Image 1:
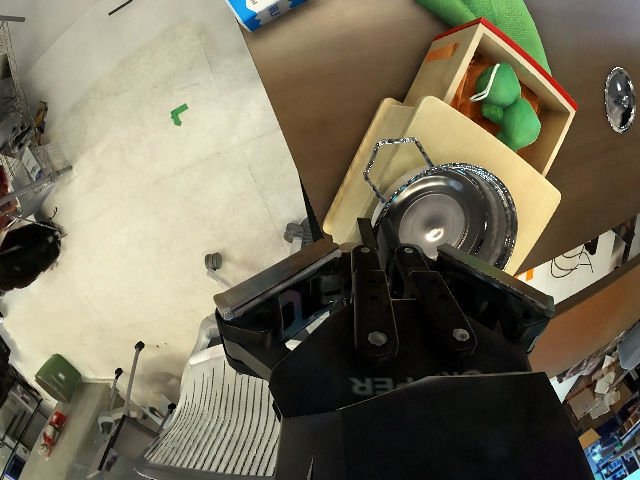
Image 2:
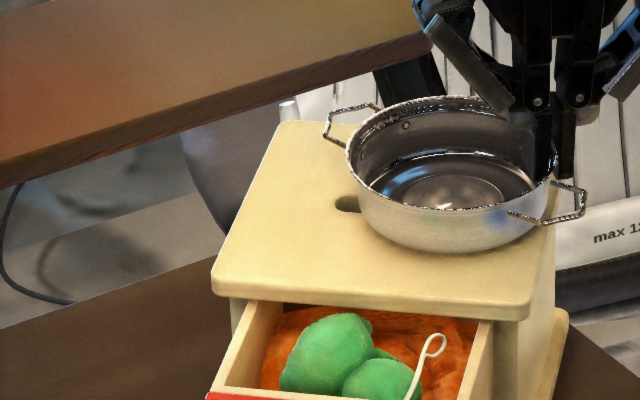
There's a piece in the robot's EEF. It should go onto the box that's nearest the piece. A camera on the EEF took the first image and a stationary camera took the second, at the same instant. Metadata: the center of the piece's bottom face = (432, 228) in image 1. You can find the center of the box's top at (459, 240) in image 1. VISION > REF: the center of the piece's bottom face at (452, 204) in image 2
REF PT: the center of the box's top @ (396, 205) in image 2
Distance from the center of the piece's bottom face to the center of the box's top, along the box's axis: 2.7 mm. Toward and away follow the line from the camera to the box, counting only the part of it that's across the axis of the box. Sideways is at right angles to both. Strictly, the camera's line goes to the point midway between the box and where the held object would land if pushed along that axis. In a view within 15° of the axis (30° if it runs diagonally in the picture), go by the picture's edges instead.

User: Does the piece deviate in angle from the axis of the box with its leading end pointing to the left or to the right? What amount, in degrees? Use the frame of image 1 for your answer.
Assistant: Left, 2°
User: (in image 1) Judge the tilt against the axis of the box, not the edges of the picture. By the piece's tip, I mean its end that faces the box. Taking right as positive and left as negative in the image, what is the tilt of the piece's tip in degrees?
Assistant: -2°
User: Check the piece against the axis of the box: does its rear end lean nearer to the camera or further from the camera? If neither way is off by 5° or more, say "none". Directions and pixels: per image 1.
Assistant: none
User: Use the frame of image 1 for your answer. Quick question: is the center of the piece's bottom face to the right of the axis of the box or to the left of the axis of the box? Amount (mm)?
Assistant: Left, 9 mm
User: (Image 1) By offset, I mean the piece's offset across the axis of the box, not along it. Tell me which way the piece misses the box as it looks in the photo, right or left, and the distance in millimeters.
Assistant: Left, 9 millimeters
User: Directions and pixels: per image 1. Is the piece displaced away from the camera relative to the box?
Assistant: No
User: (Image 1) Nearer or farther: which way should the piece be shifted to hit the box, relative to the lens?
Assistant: Farther
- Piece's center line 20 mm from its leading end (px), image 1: (444, 240)
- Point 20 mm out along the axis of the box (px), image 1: (471, 253)
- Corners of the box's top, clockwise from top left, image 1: (427, 91), (564, 195), (467, 333), (323, 289)
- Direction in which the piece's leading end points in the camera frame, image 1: [-0.02, -0.42, 0.91]
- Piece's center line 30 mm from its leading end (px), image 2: (452, 150)
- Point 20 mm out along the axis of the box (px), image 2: (395, 168)
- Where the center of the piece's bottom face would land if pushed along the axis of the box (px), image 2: (452, 209)
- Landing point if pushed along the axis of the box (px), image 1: (431, 226)
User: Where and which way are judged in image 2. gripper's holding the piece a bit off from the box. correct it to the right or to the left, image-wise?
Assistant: to the left
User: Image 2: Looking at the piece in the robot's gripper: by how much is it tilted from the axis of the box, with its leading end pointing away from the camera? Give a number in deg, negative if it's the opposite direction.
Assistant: 3
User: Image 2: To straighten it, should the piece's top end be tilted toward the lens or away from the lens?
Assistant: Away from the lens, 3 degrees.
